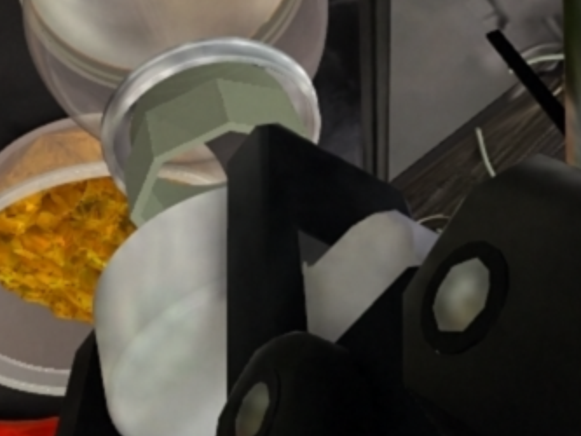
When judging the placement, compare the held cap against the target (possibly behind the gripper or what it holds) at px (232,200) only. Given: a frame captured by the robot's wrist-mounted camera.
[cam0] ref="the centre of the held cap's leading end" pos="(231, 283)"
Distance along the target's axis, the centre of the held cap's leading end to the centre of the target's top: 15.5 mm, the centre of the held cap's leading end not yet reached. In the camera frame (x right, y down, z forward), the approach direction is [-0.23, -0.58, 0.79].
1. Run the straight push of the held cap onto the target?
Not yet. Tilt the held cap's back end 4° left, pivoting on its leading end. Move the held cap 3 mm right and 2 mm farther from the camera. Then slide it straight on.
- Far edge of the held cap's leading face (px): (252, 359)
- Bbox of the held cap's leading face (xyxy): [92, 180, 358, 371]
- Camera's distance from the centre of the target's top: 11.5 cm
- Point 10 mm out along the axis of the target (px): (246, 253)
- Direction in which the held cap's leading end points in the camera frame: [-0.30, -0.56, 0.77]
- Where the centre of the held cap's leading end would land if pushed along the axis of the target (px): (210, 197)
